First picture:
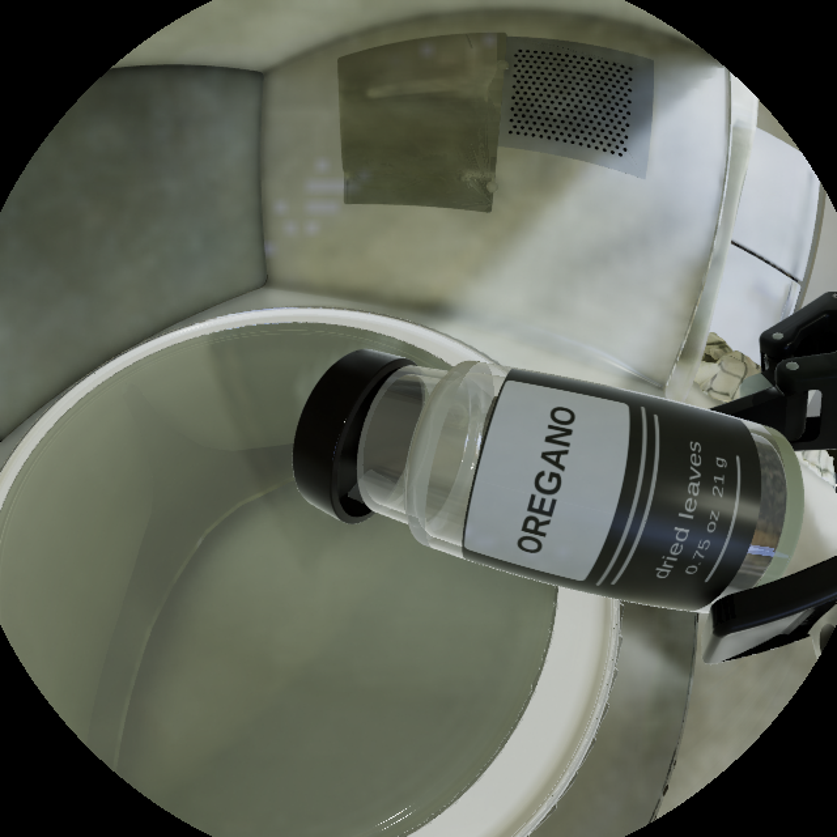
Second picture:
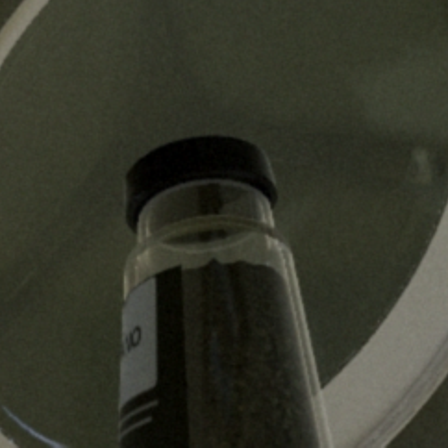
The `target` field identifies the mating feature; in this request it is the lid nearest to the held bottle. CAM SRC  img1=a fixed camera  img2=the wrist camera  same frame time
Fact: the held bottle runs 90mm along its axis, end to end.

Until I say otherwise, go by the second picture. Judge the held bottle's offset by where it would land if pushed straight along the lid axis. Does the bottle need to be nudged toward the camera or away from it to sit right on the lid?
Away from it

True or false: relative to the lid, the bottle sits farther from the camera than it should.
False

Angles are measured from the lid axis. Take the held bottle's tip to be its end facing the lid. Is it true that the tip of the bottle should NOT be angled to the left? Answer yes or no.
no

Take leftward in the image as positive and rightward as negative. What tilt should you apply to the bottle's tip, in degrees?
3.2°

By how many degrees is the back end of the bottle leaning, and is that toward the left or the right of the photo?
3.2°, toward the left.

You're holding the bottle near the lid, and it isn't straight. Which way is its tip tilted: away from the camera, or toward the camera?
away

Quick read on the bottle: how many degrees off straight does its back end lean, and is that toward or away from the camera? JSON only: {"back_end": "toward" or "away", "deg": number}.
{"back_end": "toward", "deg": 6.3}

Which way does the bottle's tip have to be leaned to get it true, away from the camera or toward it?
Toward
